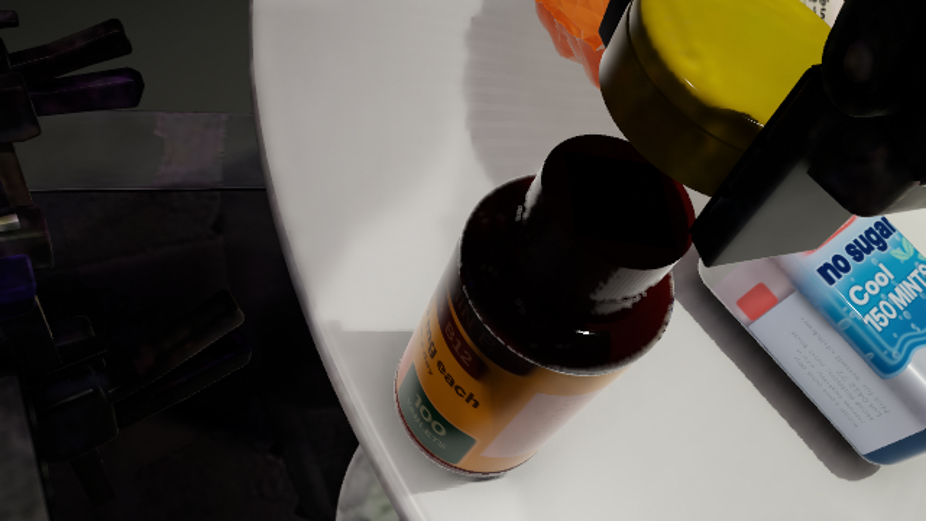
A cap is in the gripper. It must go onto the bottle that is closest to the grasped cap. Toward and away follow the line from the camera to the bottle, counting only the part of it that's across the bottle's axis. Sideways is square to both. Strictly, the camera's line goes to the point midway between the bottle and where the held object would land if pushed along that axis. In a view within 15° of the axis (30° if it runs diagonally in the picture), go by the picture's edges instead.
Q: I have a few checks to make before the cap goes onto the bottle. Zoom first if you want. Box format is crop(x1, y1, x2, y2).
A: crop(460, 0, 880, 420)
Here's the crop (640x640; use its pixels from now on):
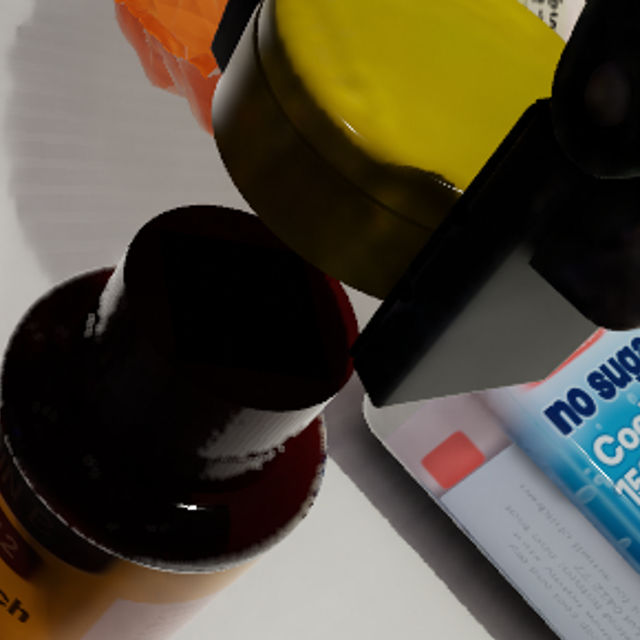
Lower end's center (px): (376, 167)
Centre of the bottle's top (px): (243, 302)
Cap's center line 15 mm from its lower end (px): (459, 63)
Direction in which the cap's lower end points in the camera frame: [-0.29, 0.53, 0.80]
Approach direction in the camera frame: [-0.27, 0.53, 0.81]
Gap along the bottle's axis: 24.7 mm
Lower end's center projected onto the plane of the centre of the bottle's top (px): (272, 300)
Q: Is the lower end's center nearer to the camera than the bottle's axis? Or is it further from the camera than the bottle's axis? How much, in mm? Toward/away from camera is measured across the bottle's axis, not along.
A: Further, 3.3 mm
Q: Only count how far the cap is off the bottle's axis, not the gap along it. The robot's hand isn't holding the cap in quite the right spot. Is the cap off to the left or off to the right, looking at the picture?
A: It's off to the right.
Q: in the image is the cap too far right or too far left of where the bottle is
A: too far right
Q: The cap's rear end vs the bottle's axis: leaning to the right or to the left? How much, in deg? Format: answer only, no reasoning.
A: Right, 1°
